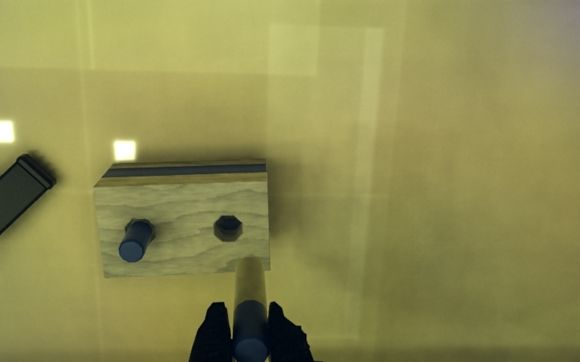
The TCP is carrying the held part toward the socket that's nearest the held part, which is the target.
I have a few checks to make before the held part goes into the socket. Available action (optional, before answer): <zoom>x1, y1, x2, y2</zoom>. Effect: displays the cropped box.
<zoom>160, 200, 320, 360</zoom>
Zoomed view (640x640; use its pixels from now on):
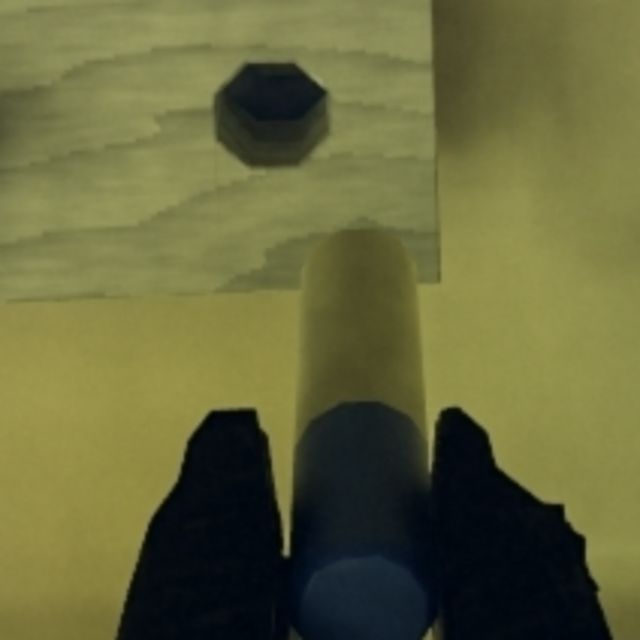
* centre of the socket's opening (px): (272, 115)
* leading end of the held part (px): (359, 279)
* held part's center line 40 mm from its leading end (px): (363, 574)
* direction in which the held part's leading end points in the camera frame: [-0.07, -0.29, 0.95]
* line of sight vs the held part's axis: 26 degrees

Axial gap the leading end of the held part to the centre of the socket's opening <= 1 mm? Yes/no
no
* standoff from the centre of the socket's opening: 37.9 mm
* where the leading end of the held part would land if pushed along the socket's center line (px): (359, 93)
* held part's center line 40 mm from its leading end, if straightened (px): (358, 582)
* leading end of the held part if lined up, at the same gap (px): (254, 306)

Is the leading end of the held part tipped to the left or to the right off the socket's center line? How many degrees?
0 degrees

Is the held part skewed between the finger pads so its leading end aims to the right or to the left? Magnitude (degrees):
0 degrees

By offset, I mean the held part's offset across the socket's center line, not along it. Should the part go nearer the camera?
No

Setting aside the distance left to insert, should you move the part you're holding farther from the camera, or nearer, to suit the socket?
Farther

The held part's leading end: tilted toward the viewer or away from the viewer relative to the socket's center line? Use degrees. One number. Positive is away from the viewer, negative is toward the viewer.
1
